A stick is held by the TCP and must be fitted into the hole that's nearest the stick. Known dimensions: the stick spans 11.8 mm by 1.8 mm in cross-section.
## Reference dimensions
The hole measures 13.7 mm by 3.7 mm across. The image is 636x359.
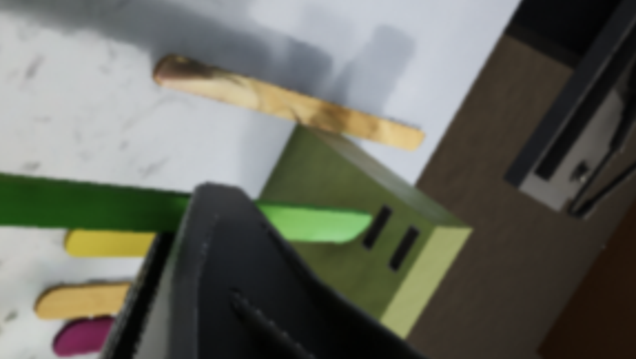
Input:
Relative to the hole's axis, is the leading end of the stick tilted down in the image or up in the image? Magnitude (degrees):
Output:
Down, 1°

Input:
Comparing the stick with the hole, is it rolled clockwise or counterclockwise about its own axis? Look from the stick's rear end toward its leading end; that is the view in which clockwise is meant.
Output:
Clockwise

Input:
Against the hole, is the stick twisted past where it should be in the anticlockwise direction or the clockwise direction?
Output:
clockwise

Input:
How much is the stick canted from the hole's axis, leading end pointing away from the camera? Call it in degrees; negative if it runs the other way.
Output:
1
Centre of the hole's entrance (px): (376, 227)
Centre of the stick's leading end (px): (362, 227)
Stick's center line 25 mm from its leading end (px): (309, 223)
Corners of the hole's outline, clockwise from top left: (383, 205), (392, 211), (370, 250), (361, 243)
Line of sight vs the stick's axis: 32°
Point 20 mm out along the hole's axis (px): (337, 225)
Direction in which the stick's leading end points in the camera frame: [0.51, 0.07, 0.86]
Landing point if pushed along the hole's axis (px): (374, 227)
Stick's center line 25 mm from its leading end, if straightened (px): (308, 224)
